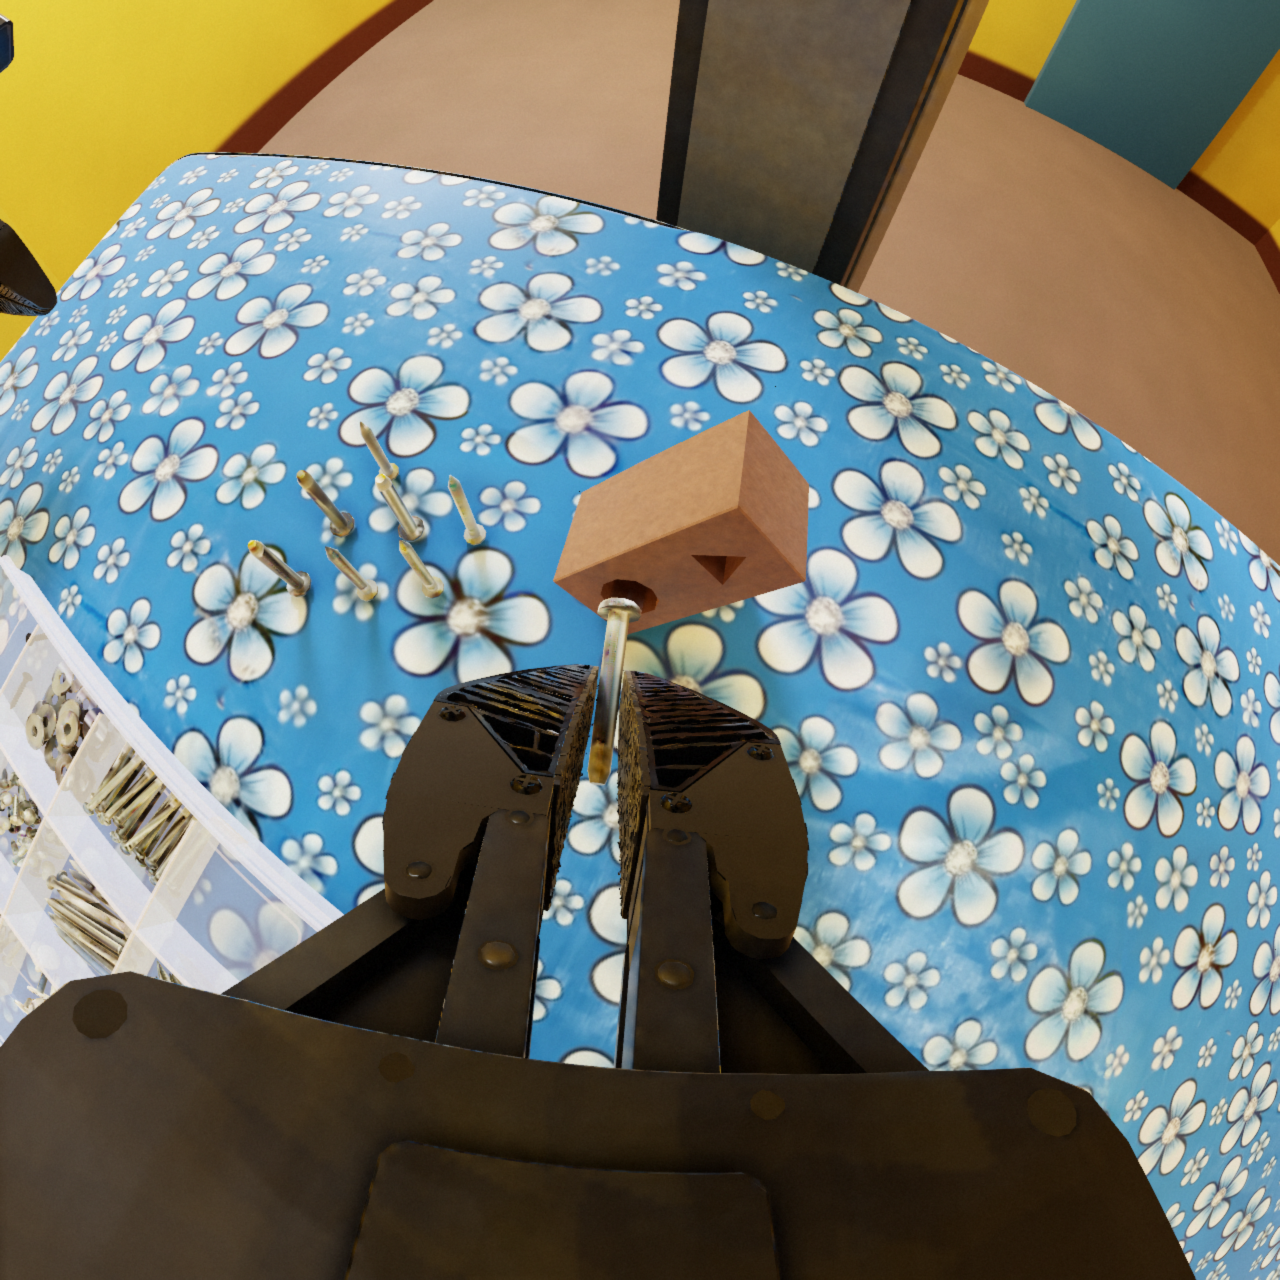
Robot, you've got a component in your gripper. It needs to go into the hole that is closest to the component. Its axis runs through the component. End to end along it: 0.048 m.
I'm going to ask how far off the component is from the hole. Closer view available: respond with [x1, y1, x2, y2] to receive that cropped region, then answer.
[470, 470, 770, 770]
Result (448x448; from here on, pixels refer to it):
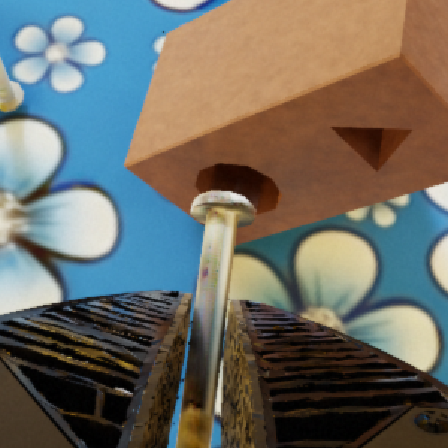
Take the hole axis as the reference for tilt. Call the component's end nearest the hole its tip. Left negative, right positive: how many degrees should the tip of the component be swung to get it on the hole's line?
6°
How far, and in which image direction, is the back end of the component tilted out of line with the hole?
6° to the right
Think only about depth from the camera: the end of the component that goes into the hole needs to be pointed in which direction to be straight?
Away from the camera
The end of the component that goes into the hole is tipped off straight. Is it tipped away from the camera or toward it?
toward
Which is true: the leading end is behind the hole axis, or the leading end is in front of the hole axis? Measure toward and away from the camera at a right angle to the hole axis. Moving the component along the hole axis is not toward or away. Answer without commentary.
In front
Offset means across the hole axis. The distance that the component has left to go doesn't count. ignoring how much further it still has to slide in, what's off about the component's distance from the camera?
it's too close
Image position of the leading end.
(224, 198)
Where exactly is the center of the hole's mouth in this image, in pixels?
(238, 189)
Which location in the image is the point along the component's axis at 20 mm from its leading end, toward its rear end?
(211, 305)
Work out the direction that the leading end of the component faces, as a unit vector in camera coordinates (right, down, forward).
[0.11, -0.92, 0.37]
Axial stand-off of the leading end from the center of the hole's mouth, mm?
6.7 mm
